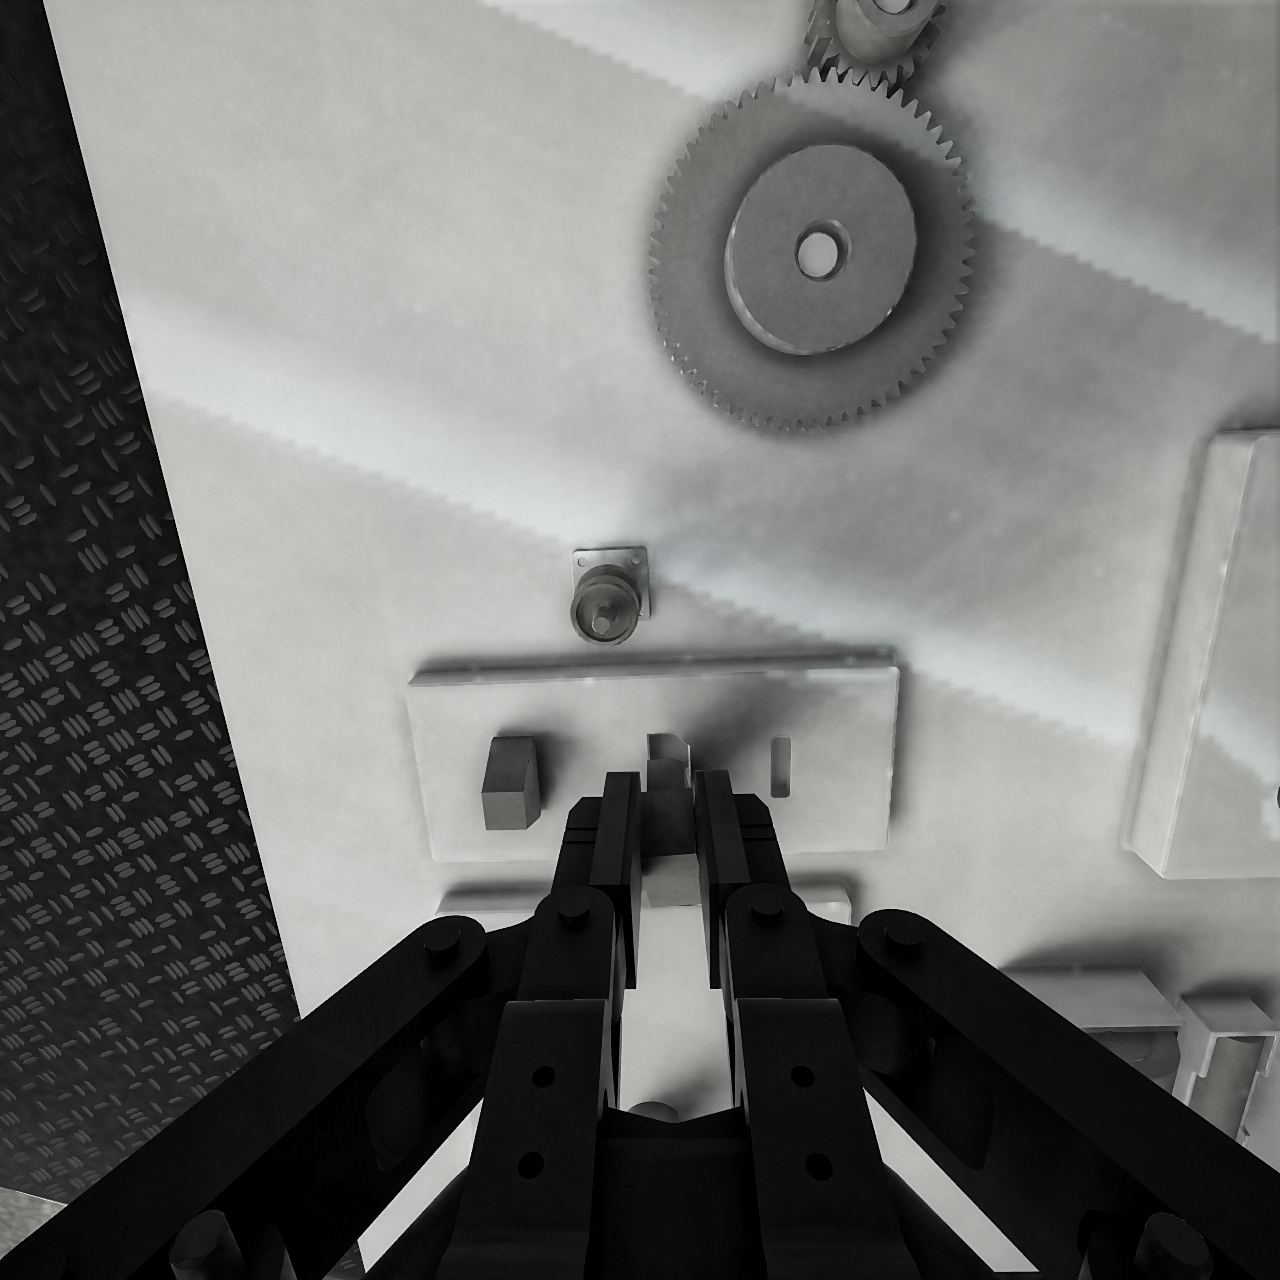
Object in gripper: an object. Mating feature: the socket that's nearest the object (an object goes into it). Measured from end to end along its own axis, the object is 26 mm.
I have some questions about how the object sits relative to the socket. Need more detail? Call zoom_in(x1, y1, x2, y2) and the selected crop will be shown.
zoom_in(560, 630, 810, 880)
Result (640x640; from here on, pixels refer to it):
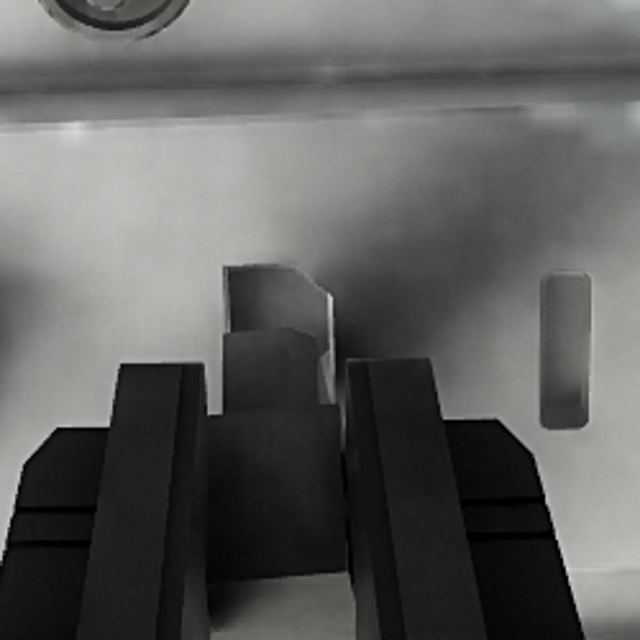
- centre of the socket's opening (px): [280, 353]
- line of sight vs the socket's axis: 29 degrees
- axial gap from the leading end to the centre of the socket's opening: 6 mm
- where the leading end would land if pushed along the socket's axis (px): [279, 351]
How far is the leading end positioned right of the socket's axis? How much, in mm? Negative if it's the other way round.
0
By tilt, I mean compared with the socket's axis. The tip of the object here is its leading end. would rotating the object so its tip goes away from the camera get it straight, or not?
yes
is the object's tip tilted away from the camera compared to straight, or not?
no
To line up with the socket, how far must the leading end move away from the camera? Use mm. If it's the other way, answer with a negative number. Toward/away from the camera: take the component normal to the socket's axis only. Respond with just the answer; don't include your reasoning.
0
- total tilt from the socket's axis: 25 degrees
